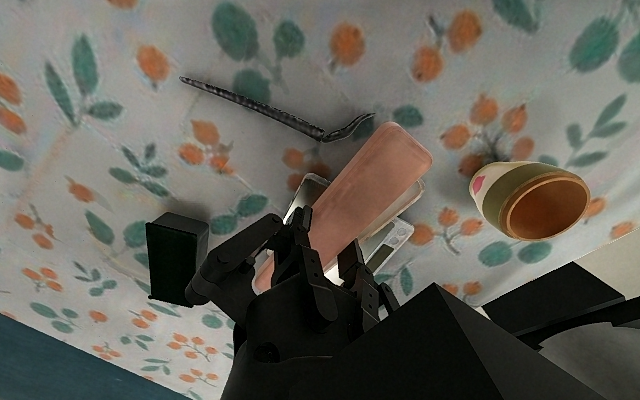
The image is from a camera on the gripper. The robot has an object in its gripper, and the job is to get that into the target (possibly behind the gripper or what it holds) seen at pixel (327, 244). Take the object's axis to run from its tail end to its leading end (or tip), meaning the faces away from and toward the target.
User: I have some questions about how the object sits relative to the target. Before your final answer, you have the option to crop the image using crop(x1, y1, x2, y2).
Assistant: crop(140, 10, 520, 390)
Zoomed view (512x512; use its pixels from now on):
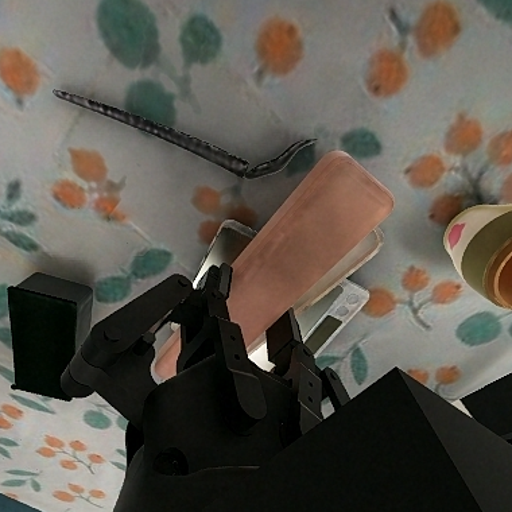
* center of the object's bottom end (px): [252, 289]
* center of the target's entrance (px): [252, 315]
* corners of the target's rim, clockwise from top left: [153, 370], [338, 194], [386, 241], [195, 396]
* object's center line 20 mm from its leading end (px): [251, 307]
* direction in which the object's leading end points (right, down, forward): [0.06, -0.47, 0.88]
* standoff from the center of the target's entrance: 4.4 mm
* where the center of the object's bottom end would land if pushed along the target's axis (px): [252, 285]
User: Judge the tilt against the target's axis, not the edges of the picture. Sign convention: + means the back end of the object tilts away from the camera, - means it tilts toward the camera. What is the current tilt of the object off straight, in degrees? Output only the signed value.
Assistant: +2
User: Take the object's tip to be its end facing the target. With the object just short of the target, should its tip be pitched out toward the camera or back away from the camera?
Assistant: Back away from the camera
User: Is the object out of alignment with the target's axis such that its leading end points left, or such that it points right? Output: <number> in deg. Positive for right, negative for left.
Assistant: 1
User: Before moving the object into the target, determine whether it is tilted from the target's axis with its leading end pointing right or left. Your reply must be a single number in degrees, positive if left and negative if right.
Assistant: -1
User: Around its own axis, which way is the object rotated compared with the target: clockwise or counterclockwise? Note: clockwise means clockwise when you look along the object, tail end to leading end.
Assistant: counterclockwise
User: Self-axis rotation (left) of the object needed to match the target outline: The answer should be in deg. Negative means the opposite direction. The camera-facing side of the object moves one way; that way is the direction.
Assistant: -5
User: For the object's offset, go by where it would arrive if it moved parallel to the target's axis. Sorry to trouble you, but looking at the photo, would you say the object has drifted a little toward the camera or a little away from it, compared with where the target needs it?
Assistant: toward
